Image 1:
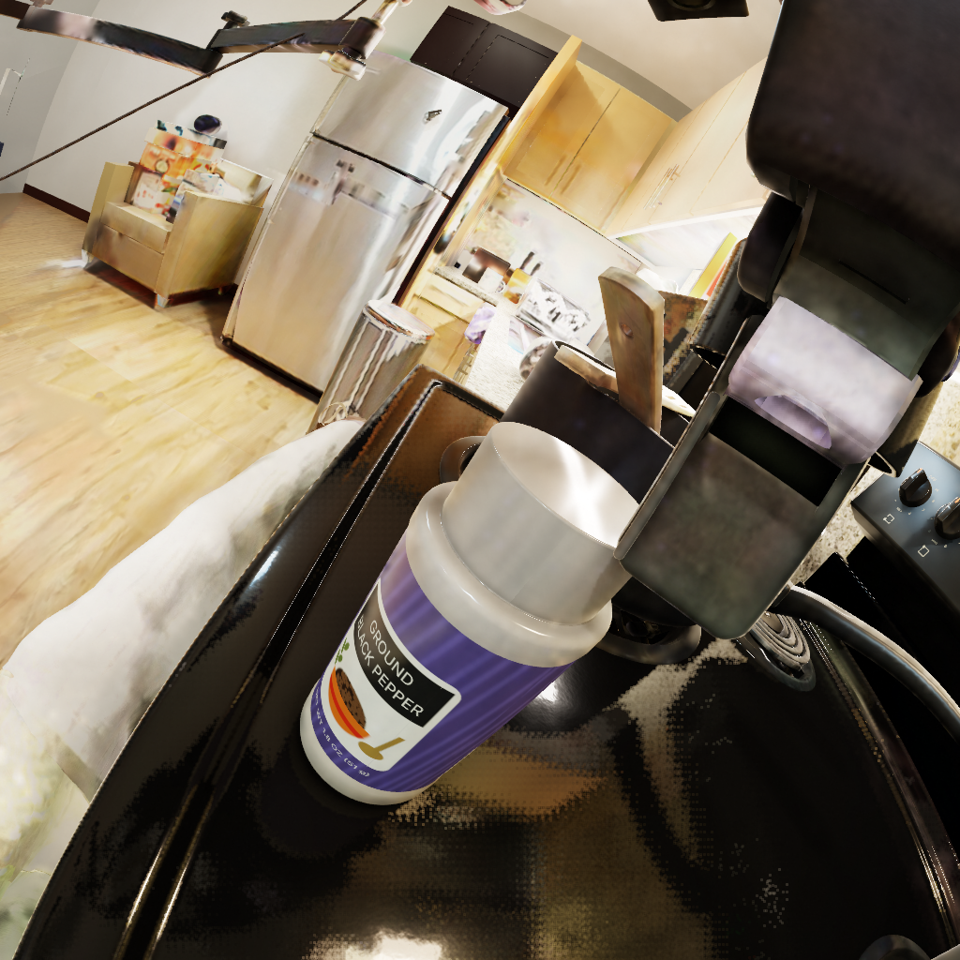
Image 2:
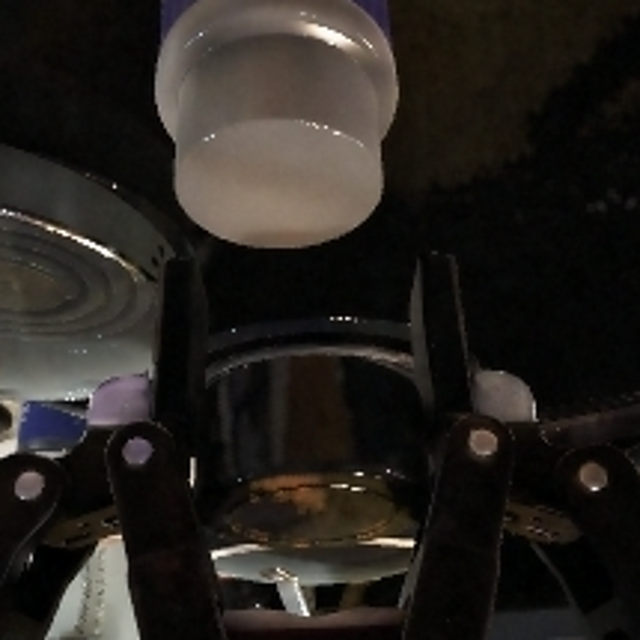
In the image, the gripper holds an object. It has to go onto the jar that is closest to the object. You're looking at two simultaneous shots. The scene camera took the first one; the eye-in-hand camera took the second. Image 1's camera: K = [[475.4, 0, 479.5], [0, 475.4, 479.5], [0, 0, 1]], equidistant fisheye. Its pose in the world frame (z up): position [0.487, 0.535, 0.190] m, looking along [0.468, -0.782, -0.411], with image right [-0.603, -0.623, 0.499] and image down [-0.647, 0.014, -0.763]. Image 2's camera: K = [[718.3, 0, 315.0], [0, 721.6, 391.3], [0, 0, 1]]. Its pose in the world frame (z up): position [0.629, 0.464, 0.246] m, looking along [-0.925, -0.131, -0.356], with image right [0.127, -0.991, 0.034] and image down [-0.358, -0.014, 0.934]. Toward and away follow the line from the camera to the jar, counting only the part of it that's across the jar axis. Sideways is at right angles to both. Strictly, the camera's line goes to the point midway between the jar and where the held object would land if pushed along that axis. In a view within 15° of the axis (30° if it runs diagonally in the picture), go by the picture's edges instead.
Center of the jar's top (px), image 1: (578, 482)
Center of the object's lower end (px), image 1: (793, 408)
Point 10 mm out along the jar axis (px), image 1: (609, 440)
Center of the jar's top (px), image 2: (279, 193)
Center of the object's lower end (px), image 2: (309, 412)
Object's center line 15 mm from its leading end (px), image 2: (312, 483)
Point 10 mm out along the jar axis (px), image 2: (280, 239)
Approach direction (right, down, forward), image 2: [-0.03, -0.93, 0.36]
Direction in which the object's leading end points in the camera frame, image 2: [-0.04, -0.88, 0.48]
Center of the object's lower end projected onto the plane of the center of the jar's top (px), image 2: (304, 258)
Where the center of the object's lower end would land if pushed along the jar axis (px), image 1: (674, 558)

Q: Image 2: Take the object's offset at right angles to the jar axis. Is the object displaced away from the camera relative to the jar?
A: Yes

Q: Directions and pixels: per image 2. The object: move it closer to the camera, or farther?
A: Closer

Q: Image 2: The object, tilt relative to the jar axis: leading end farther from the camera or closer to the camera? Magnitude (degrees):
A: 8° farther

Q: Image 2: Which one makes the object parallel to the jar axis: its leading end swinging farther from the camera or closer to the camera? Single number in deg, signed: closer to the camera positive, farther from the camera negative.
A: 8
